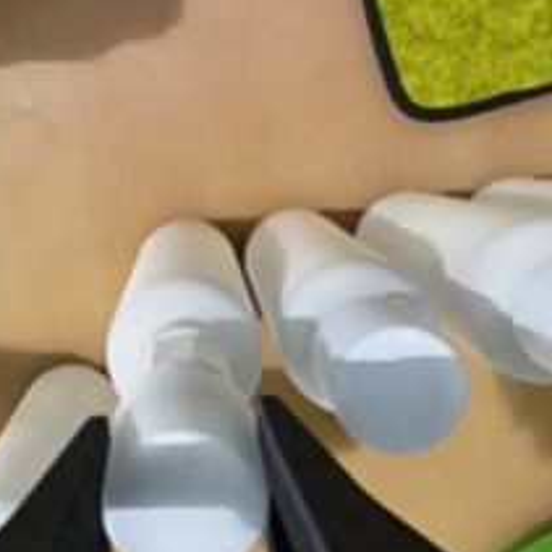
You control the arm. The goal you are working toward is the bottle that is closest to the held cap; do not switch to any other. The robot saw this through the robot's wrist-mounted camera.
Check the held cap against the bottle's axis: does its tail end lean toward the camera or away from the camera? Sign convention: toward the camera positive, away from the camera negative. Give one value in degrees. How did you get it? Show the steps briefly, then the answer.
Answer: Leading end at (184, 430)
20 mm back along its center line: (185, 500)
If it were straight, that would be at (183, 490)
The difference has a component of 10.1 px away from the camera
At about 6.29 px/mm, that's 10.1 / 6.29 = 1.6 mm
Its tail end leans asin(1.6 / 20) = 5° that way, so its leading end points toward the camera
So: -5
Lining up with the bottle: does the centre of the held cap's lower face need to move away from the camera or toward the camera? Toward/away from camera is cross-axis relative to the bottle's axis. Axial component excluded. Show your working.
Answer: Leading end at (184, 430), bottle at (184, 407)
Gap along the axis ≈ 6.6 mm
Pushed straight on, it lands at (184, 415)
Its miss has a component of 7.8 px away from the camera
Scale that way ≈ 5.1 px/mm
Offset = 7.8 / 5.1 = 1.5 mm
So: Toward
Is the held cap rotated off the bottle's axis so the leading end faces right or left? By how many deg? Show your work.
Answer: Leading end at (184, 430)
20 mm back along its center line: (185, 500)
If it were straight, that would be at (183, 490)
The difference has a component of 2.3 px right
At about 6.75 px/mm, that's 2.3 / 6.75 = 0.3 mm
Its tail end leans asin(0.3 / 20) = 1° that way, so its leading end points left
So: Left, 1°
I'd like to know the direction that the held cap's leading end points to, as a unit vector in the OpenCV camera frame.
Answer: [0.00, -0.23, 0.97]
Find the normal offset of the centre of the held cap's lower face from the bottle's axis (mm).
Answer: 1.5 mm
